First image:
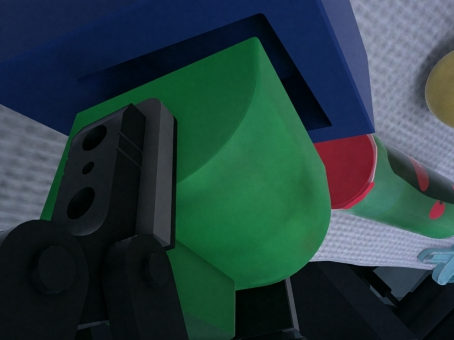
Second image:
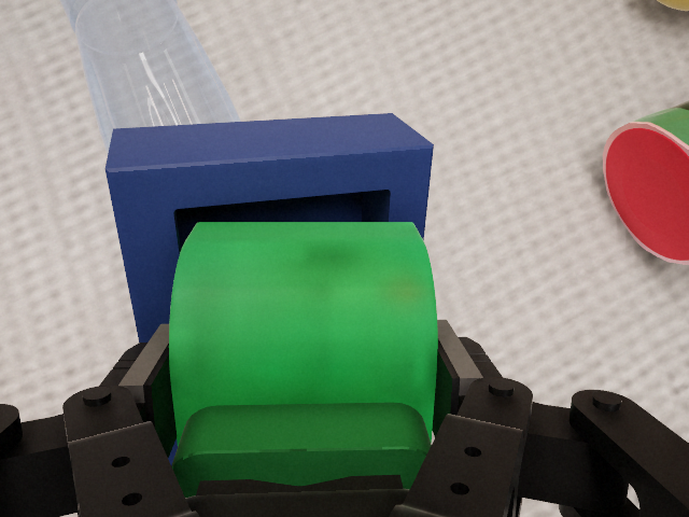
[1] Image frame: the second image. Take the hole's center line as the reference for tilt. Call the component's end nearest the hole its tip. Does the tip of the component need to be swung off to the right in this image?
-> No.

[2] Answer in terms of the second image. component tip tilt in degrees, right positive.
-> 10.2

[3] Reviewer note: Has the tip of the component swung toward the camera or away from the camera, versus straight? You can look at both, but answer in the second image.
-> The tip has swung 12.5° away from the camera.

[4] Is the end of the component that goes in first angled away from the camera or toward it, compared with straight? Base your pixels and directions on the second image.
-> away

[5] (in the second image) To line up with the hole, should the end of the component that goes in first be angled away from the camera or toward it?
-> toward

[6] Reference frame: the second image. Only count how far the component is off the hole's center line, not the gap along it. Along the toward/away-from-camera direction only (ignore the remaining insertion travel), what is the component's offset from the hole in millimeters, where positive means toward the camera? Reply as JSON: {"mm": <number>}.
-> {"mm": -3}

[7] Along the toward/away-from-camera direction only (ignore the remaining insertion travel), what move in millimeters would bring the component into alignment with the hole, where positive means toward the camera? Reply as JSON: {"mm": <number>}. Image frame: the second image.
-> {"mm": 3}

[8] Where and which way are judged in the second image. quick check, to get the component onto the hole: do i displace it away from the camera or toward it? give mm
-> toward the camera, 3 mm

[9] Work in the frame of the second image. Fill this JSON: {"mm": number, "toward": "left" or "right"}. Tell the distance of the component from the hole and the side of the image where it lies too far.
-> {"mm": 2, "toward": "right"}

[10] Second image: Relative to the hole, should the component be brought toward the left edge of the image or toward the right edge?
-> It should be brought toward the left edge.
